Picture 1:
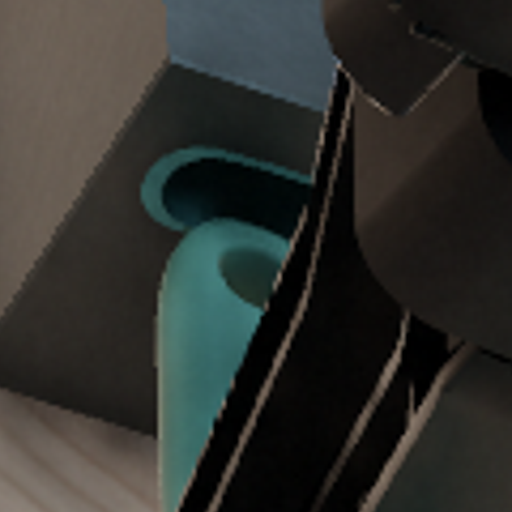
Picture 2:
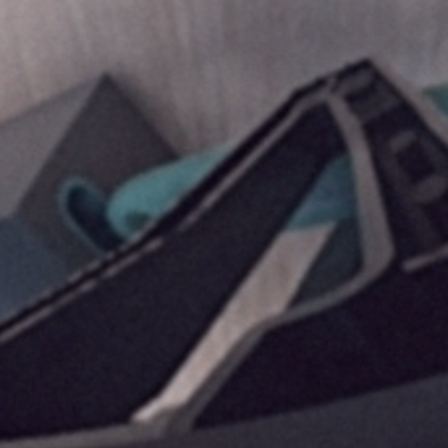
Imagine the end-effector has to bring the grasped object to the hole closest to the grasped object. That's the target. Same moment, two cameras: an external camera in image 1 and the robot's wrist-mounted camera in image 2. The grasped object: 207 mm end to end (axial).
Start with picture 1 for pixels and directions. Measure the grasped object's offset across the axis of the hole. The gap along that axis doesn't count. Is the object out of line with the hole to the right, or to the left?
left
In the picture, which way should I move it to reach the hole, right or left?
right
